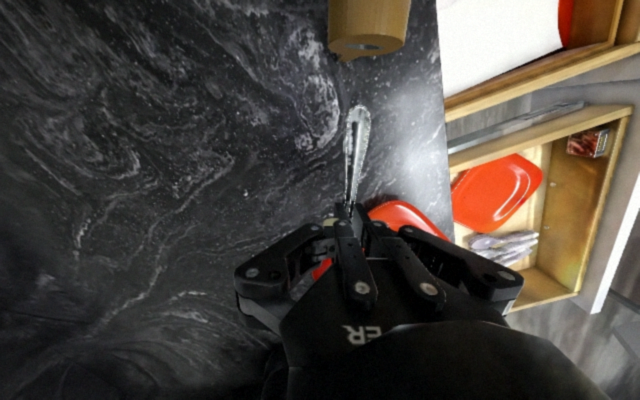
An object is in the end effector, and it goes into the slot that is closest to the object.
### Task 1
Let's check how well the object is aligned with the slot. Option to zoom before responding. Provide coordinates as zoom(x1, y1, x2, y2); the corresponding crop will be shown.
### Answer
zoom(260, 10, 470, 220)
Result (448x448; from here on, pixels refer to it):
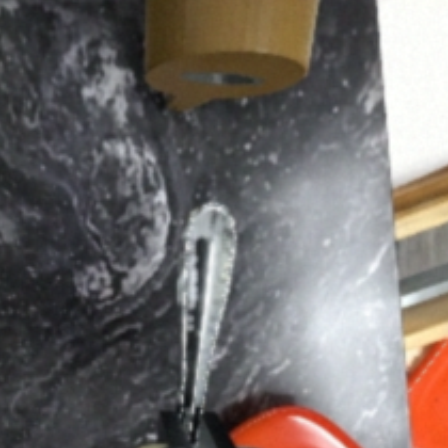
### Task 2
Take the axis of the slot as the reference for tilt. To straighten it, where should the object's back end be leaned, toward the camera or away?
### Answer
It should be leaned away from the camera.
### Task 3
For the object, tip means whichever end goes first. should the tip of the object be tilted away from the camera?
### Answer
no
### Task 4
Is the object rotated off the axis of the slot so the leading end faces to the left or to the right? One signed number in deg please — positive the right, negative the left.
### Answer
1
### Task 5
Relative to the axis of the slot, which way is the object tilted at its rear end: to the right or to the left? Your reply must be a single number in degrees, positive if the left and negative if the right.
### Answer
1
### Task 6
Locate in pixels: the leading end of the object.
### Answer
(213,201)
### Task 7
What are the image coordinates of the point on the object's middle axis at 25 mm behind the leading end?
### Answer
(205,279)
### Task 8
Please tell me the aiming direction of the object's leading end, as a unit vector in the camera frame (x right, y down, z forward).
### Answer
[0.04, -0.93, -0.36]
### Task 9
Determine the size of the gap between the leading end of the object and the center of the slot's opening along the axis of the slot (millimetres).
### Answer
32.5 mm
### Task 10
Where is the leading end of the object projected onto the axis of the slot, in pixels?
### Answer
(212,201)
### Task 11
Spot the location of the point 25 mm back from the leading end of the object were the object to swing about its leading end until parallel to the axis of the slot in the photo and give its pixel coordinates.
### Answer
(206,279)
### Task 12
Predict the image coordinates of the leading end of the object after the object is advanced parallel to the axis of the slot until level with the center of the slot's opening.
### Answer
(224,81)
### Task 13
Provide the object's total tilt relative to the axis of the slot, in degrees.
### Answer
4°
